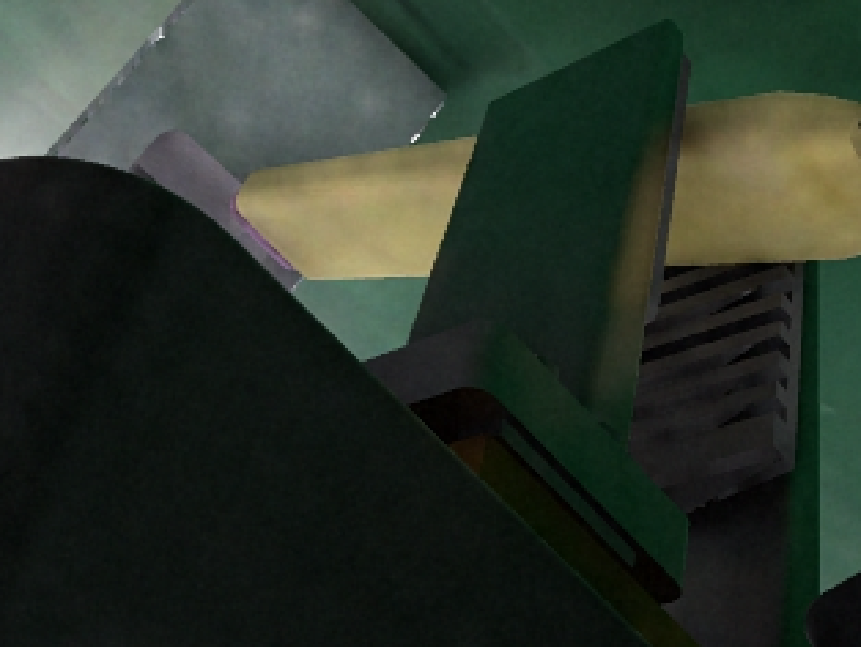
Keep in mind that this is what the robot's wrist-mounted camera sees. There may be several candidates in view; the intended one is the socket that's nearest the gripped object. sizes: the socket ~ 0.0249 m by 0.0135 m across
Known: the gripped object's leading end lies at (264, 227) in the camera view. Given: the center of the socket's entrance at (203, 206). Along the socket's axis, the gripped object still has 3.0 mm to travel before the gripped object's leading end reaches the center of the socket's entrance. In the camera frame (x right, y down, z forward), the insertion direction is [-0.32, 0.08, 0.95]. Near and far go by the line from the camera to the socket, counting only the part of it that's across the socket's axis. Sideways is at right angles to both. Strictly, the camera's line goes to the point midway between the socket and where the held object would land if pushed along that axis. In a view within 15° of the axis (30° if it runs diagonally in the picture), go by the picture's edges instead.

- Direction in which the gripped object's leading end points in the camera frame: [-0.55, 0.02, 0.83]

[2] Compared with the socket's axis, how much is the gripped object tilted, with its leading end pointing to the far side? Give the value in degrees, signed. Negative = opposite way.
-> -13

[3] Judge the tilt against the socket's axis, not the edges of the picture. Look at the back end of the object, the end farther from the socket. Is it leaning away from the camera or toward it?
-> Away
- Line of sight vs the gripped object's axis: 34 deg
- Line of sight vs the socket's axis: 18 deg

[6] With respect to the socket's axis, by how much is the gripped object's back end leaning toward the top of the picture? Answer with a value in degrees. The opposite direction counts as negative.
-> -9
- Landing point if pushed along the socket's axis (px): (258, 229)

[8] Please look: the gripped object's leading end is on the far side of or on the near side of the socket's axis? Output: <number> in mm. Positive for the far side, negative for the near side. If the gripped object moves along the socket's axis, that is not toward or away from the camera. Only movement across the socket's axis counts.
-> 6.7

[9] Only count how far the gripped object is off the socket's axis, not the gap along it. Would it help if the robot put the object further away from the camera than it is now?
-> No
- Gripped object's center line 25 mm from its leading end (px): (363, 218)
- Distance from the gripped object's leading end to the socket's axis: 9.3 mm
